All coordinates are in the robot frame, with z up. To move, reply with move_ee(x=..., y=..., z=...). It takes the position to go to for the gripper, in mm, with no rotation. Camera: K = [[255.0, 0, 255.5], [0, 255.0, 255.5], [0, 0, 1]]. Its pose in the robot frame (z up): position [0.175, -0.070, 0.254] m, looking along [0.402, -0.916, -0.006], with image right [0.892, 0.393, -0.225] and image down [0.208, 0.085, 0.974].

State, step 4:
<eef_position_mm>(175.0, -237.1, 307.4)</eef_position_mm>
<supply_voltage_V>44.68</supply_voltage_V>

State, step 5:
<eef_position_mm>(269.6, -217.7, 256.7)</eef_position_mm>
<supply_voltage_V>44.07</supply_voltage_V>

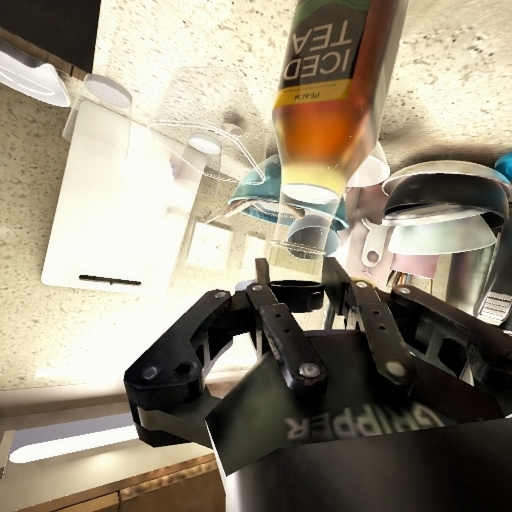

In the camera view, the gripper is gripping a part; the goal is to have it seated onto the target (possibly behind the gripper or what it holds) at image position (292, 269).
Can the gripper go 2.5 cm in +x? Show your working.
Now at (269.6, -217.7, 256.7)
Move by (25.0, 0.0, 0.0)
x: 269.6 + 25.0 = 294.6
y: -217.7 + 0.0 = -217.7
z: 256.7 + 0.0 = 256.7
Answer: move_ee(x=294.6, y=-217.7, z=256.7)
